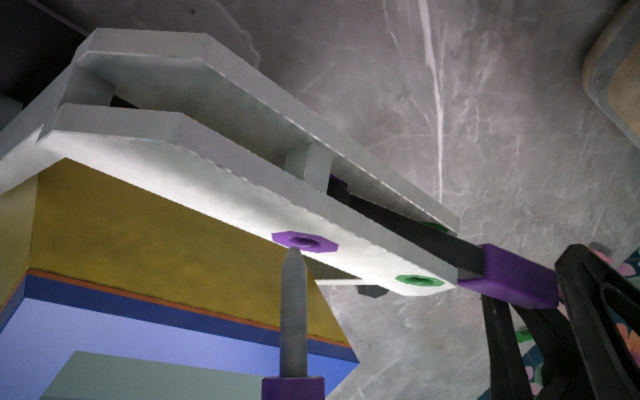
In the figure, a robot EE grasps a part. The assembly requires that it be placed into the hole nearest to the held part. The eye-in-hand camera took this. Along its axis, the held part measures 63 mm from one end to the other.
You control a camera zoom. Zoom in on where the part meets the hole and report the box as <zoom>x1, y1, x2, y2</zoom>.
<zoom>180, 130, 430, 380</zoom>
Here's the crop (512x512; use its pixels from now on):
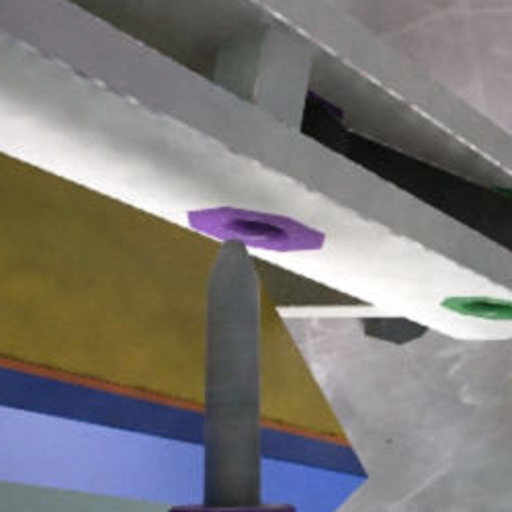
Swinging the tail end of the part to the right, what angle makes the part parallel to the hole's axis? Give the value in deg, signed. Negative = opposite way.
-10
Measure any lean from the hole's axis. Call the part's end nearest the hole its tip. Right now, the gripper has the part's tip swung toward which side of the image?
Left
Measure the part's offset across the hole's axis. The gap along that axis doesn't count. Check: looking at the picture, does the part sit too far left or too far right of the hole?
Too far left
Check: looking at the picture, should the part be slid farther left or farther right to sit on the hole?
Farther right
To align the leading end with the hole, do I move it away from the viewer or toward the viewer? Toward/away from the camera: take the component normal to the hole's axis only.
Away
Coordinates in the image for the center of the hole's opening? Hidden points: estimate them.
(255, 230)
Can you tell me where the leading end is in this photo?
(233, 240)
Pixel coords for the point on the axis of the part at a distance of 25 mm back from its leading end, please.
(232, 473)
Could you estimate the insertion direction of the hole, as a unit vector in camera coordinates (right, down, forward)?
[0.16, -0.92, 0.35]
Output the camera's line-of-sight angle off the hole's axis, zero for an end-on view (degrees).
75°
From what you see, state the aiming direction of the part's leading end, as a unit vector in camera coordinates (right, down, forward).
[-0.02, -0.95, 0.32]
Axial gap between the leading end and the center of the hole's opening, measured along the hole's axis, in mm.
3.7 mm
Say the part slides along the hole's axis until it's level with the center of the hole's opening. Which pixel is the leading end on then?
(239, 209)
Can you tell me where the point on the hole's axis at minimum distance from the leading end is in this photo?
(250, 259)
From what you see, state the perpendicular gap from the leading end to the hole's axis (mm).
8.4 mm
